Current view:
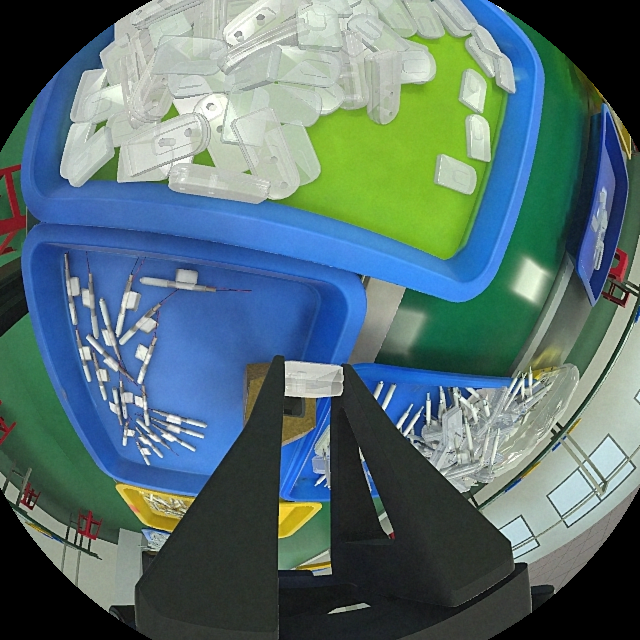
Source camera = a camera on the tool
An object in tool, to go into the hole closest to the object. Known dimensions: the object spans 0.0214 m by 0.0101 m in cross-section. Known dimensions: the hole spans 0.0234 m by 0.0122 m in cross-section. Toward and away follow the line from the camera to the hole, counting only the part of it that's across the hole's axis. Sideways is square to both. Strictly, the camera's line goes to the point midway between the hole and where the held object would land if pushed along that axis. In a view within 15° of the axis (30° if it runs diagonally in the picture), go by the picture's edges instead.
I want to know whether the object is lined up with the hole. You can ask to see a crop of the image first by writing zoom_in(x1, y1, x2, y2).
zoom_in(190, 260, 370, 440)
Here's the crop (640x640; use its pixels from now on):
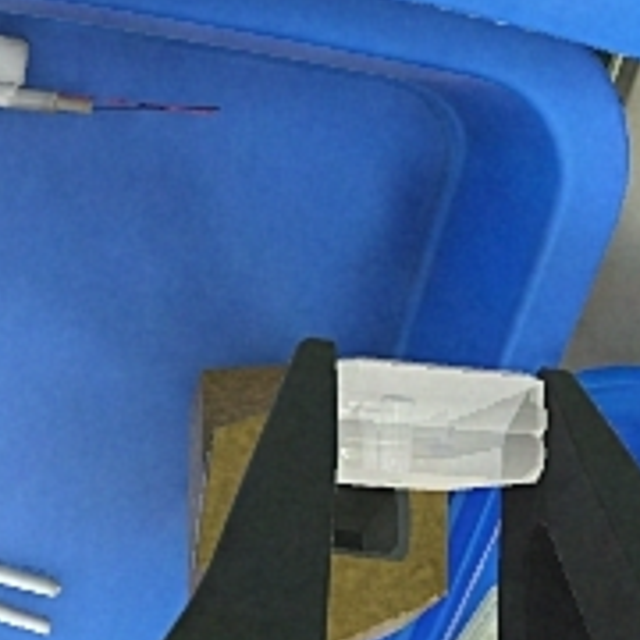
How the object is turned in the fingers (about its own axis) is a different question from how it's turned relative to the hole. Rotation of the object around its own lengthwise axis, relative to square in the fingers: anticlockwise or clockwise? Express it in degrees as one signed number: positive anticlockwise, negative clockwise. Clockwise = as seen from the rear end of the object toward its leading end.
1.3
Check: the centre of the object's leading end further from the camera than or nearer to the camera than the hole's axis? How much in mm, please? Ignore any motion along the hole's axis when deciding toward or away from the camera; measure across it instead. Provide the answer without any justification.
Further, 3 mm
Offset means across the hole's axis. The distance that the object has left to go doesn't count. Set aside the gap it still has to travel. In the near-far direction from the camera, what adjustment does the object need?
Move it nearer the camera.
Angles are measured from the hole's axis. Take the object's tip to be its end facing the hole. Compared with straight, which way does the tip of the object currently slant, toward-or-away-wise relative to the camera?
Away from the camera
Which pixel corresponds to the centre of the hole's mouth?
[328, 511]
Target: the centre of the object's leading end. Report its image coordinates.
[369, 450]
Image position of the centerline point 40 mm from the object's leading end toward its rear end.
[424, 427]
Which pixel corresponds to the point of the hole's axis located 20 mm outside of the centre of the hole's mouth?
[354, 468]
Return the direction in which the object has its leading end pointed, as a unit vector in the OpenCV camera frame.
[-0.24, 0.32, 0.92]
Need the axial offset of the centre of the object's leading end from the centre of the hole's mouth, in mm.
22 mm
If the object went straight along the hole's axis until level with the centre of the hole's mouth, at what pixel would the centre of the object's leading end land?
[339, 500]
